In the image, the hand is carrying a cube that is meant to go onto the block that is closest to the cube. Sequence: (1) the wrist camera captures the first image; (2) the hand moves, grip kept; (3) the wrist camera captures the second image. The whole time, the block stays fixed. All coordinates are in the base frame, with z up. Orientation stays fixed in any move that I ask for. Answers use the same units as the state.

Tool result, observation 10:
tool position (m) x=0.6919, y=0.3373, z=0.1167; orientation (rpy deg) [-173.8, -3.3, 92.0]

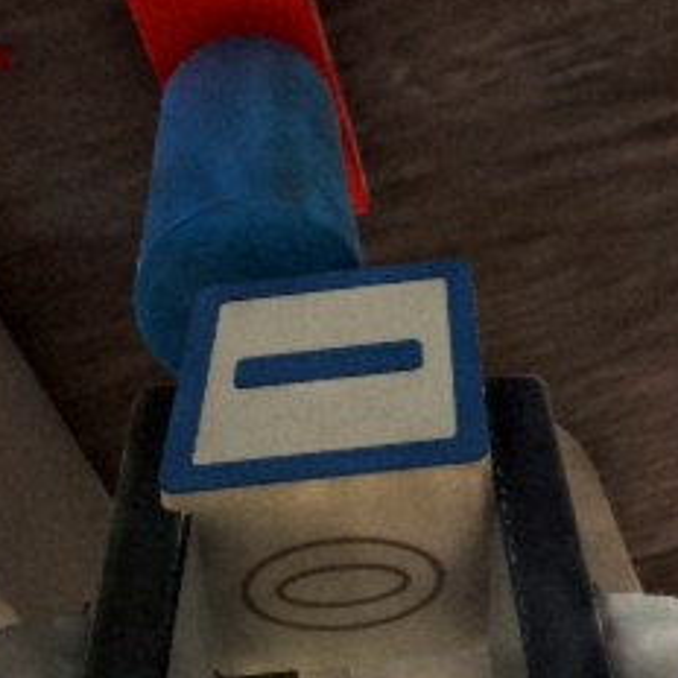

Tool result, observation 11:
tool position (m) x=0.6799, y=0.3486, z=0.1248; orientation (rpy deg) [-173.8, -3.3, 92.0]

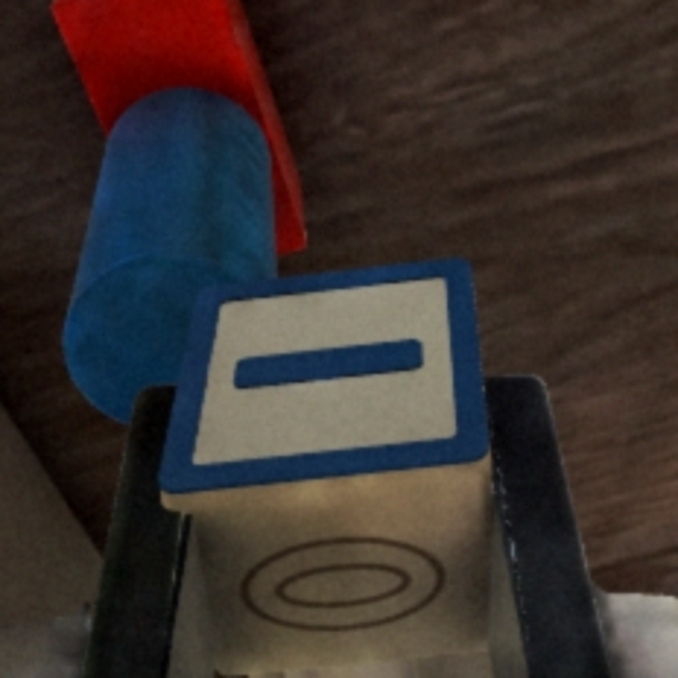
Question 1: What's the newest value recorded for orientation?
[-173.8, -3.3, 92.0]
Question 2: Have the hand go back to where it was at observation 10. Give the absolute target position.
x=0.6919, y=0.3373, z=0.1167
